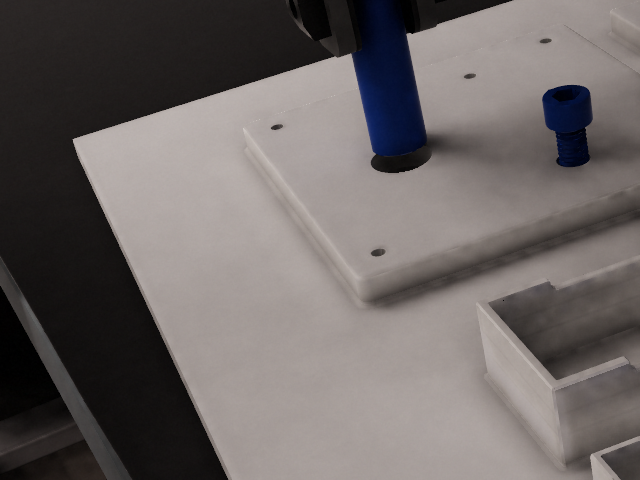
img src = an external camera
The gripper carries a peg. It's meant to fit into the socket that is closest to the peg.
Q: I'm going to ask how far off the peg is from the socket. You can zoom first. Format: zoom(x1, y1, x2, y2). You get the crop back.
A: zoom(290, 0, 550, 260)
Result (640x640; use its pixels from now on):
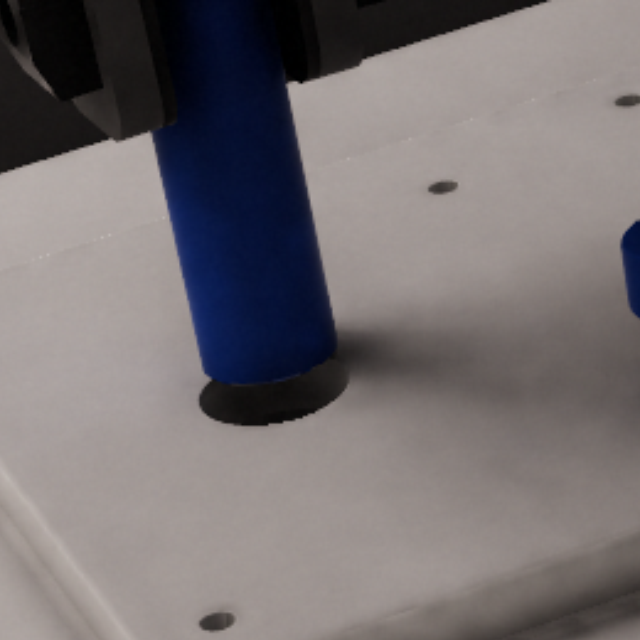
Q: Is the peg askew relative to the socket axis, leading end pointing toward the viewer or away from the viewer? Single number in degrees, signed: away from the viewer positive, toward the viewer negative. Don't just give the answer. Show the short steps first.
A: Leading end at (270, 357)
30 mm back along its center line: (220, 116)
If it were straight, that would be at (225, 121)
The difference has a component of 6.5 px away from the viewer
At about 3.4 px/mm, that's 6.5 / 3.4 = 1.9 mm
Its top leans asin(1.9 / 30) = 4° that way, so its leading end points toward the viewer
=> -4
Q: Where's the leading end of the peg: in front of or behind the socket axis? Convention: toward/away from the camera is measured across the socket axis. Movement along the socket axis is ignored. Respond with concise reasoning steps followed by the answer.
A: Leading end at (270, 357), socket at (273, 388)
Gap along the axis ≈ 0.7 mm
Pushed straight in, it lands at (272, 363)
Its miss has a component of 24.6 px away from the viewer
Scale that way ≈ 3.84 px/mm
Offset = 24.6 / 3.84 = 6.4 mm
=> behind
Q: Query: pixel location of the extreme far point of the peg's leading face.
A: (266, 332)
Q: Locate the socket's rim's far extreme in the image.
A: (267, 355)
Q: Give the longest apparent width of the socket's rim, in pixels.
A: 150 px
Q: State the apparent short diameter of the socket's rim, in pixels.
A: 67 px
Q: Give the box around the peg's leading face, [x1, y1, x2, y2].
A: [203, 328, 338, 387]
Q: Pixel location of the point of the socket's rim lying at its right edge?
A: (348, 373)
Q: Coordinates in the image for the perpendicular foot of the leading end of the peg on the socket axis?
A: (272, 382)
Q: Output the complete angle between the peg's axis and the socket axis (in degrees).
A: 4°
